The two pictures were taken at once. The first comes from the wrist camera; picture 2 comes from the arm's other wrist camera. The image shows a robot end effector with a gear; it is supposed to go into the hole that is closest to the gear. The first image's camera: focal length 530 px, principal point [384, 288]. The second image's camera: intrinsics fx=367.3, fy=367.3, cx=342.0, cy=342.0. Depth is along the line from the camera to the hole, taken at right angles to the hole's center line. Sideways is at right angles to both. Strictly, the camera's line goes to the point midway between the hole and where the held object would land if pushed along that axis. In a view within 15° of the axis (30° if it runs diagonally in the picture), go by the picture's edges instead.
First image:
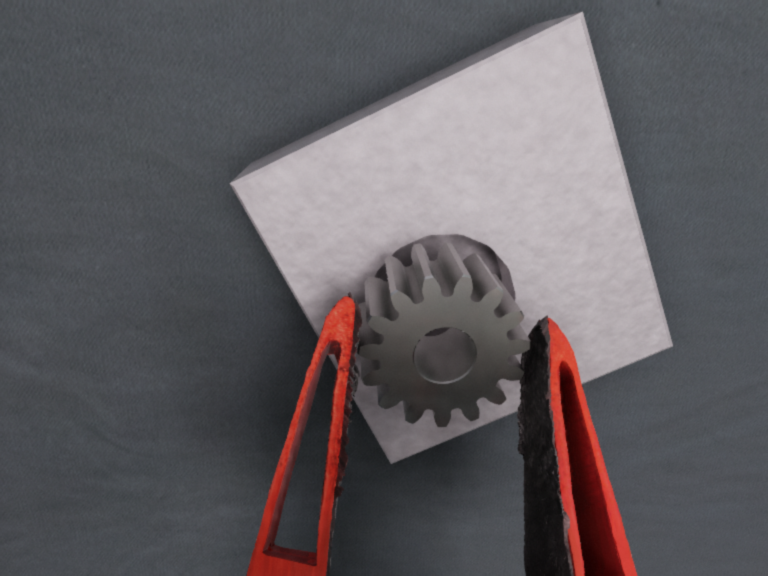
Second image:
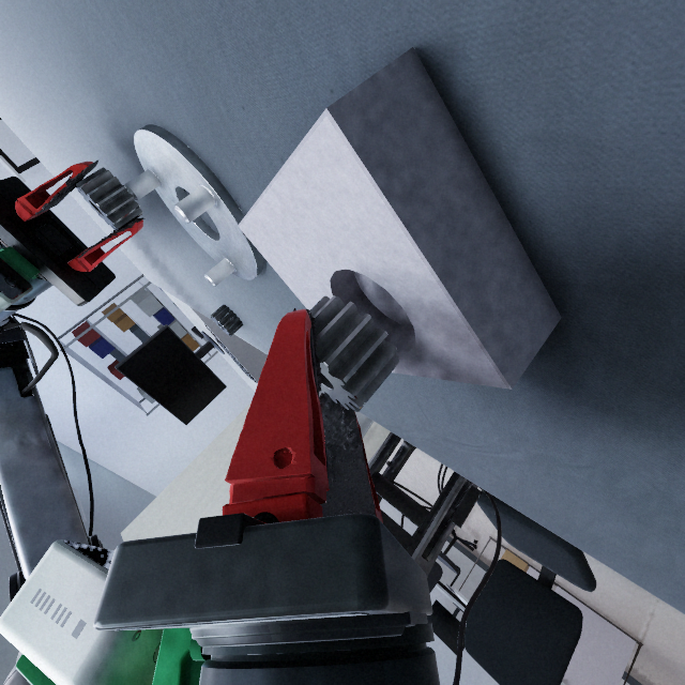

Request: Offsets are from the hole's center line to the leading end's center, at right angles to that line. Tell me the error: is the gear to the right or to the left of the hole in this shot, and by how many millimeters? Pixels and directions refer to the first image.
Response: To the left, 3.7 millimeters
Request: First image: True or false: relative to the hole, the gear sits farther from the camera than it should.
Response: False
